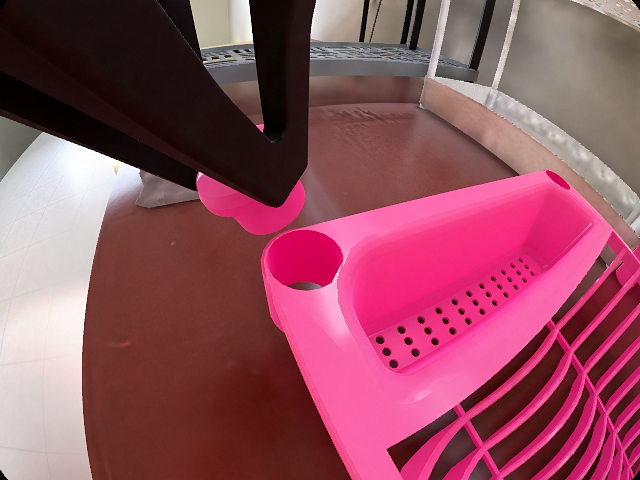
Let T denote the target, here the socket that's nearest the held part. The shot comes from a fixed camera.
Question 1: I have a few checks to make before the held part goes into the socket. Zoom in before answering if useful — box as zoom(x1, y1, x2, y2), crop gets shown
zoom(160, 80, 400, 320)
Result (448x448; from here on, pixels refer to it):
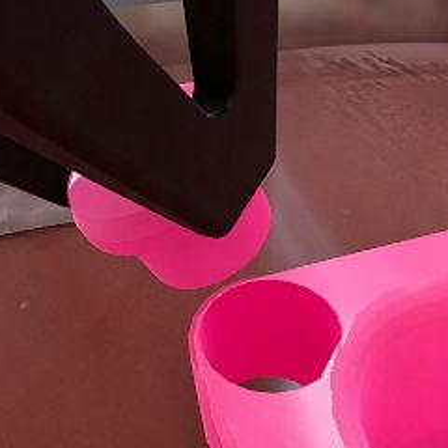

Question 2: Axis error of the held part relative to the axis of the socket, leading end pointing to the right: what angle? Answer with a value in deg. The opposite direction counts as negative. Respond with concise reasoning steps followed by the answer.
Leading end at (207, 231)
10 mm back along its center line: (180, 190)
If it were straight, that would be at (203, 181)
The difference has a component of 23.6 px to the left
At about 6.62 px/mm, that's 23.6 / 6.62 = 3.6 mm
Its tail end leans asin(3.6 / 10) = 21° that way, so its leading end points to the right
=> 21

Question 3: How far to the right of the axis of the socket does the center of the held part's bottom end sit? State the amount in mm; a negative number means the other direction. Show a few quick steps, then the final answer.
Leading end at (207, 231), socket at (271, 331)
Gap along the axis ≈ 12.2 mm
Pushed straight in, it lands at (211, 284)
Its miss has a component of 57.8 px to the left
Scale that way ≈ 5.8 px/mm
Offset = 57.8 / 5.8 = 10.0 mm
=> -10.0

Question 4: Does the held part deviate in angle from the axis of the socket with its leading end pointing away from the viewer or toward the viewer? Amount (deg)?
Away, 8 degrees

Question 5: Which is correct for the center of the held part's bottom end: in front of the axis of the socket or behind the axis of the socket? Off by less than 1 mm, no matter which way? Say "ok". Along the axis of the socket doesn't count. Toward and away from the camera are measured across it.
Behind

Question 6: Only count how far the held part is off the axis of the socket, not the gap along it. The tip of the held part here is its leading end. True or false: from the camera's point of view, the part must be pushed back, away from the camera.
False
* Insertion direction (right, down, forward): [-0.06, 0.68, 0.73]
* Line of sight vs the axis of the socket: 39 degrees
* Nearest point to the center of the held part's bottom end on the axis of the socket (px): (273, 279)
